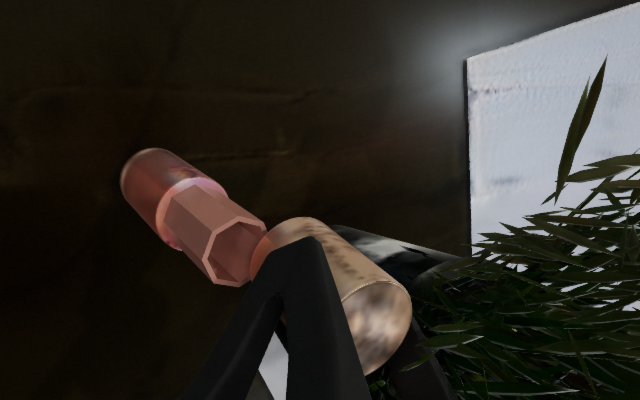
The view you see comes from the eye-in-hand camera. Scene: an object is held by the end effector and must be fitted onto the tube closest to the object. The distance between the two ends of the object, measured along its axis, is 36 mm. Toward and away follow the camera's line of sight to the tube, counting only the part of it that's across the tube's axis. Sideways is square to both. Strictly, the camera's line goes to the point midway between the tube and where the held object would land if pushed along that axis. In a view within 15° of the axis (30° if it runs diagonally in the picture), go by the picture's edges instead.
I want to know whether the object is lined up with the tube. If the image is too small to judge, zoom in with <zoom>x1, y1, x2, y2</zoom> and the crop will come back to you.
<zoom>110, 130, 380, 400</zoom>
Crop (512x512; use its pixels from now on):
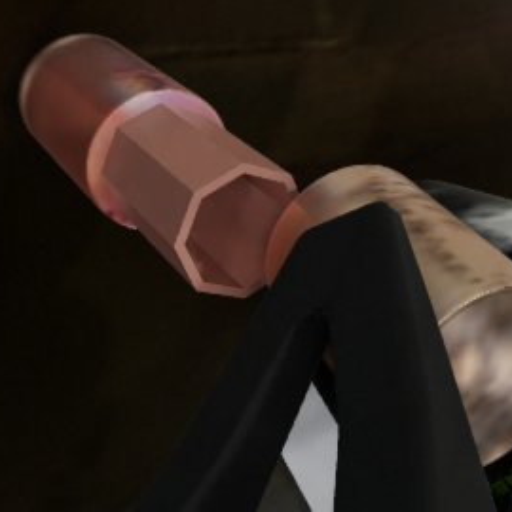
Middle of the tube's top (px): x=244, y=231
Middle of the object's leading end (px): x=347, y=245
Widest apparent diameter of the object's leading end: 181 px
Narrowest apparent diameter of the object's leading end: 138 px
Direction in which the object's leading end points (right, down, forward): [-0.50, -0.36, 0.79]
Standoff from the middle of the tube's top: 6.7 mm
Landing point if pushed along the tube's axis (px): x=324, y=228
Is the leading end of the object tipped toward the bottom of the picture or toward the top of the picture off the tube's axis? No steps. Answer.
Up
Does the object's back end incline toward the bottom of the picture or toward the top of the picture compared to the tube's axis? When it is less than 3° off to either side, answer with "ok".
Down
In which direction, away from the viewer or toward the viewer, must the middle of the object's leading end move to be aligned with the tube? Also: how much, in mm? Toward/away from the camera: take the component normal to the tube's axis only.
Toward, 10.9 mm
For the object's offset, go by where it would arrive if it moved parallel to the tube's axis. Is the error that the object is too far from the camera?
Yes
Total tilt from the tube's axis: 5°
